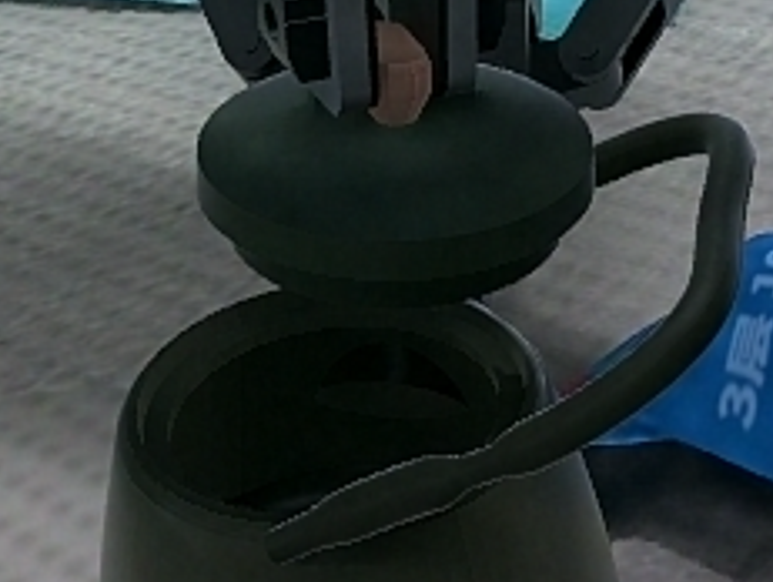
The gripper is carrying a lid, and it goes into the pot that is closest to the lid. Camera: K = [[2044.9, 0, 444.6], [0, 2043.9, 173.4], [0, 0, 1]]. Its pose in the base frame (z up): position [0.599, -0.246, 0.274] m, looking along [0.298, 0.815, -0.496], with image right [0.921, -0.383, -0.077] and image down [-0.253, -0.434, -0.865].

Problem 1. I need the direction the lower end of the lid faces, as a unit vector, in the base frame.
[-0.08, 0.01, -1.00]
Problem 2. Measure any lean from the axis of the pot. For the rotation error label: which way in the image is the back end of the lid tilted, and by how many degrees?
Right, 4.6°
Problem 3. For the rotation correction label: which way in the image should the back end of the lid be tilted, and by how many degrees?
Left, 4.6°
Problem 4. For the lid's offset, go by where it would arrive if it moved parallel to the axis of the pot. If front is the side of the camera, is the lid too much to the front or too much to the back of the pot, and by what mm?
Too much to the front, 2.1 mm.
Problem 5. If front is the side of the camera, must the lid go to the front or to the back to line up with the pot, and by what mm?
To the back, 2.1 mm.
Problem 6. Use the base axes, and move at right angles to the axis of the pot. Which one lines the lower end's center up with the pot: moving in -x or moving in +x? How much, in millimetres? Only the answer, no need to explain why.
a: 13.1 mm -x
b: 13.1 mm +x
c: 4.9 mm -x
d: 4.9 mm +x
a
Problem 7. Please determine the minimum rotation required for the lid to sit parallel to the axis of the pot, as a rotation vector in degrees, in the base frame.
[-1, -5, 0]
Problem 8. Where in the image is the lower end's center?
(396, 219)
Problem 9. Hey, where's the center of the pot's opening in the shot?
(331, 389)
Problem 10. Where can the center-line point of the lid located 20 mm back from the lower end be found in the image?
(395, 113)
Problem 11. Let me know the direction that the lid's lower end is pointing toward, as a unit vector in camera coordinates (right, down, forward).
[0.00, 0.88, 0.48]
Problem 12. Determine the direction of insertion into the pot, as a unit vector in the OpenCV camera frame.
[0.08, 0.86, 0.50]
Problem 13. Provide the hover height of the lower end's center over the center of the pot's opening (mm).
34.6 mm
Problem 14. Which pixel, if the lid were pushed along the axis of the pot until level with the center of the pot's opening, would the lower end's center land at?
(413, 386)
